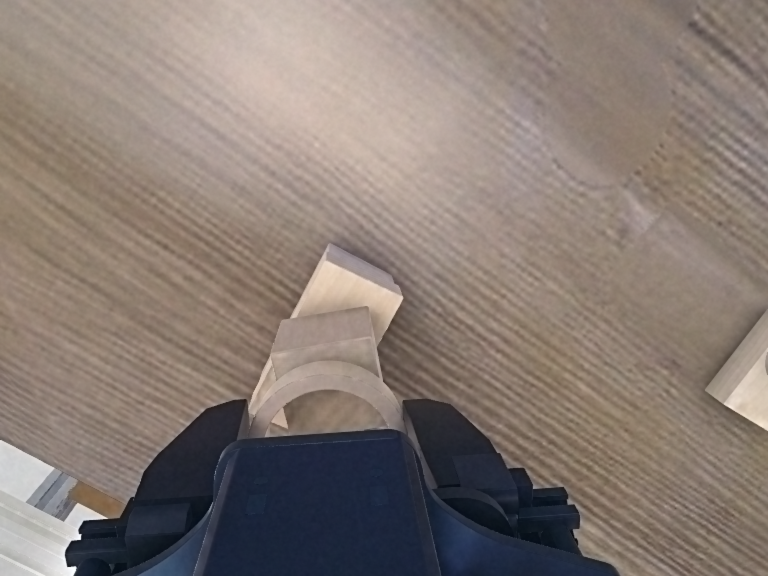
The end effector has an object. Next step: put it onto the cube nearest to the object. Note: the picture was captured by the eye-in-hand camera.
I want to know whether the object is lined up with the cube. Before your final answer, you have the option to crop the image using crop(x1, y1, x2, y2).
crop(150, 280, 440, 570)
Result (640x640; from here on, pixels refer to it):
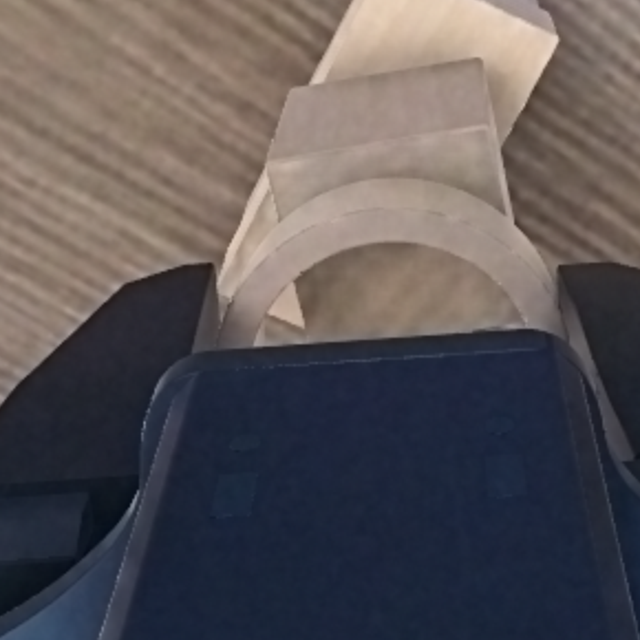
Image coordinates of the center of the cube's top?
(398, 244)
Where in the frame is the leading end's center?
(397, 336)
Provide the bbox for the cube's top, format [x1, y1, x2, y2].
[262, 121, 528, 362]
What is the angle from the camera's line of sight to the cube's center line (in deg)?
24
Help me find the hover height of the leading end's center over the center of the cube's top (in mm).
7.1
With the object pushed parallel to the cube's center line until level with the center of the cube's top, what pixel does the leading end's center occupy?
(398, 310)
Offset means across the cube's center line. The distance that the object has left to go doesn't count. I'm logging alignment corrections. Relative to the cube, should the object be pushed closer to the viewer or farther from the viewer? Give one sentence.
It should be pushed closer to the viewer.
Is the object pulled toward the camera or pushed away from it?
pushed
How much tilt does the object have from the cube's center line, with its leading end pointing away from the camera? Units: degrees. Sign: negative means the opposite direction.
8
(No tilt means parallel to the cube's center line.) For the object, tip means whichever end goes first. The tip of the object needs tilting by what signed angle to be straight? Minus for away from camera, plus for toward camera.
+8°
